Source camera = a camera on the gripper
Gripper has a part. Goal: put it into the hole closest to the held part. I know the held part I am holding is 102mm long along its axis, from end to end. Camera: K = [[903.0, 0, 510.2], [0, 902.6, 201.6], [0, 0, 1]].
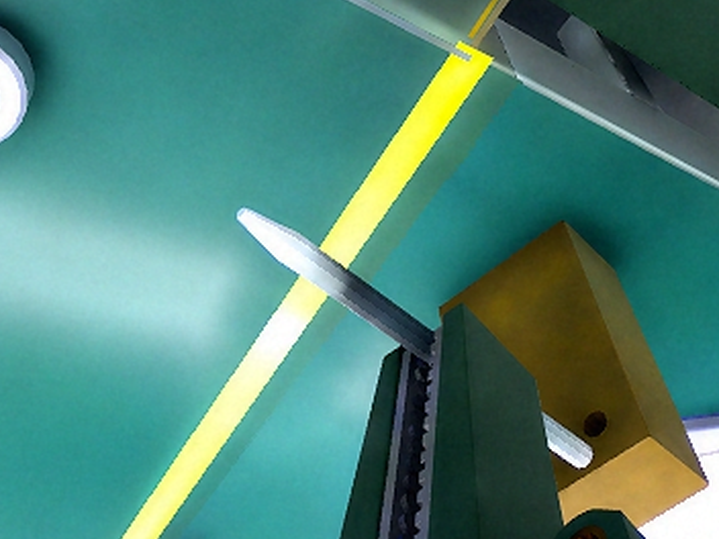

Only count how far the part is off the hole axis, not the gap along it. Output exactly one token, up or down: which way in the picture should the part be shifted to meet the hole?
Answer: up
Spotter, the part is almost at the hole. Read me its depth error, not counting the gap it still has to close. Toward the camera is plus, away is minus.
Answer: +4 mm
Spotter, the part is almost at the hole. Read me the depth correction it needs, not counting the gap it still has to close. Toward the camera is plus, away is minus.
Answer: -4 mm
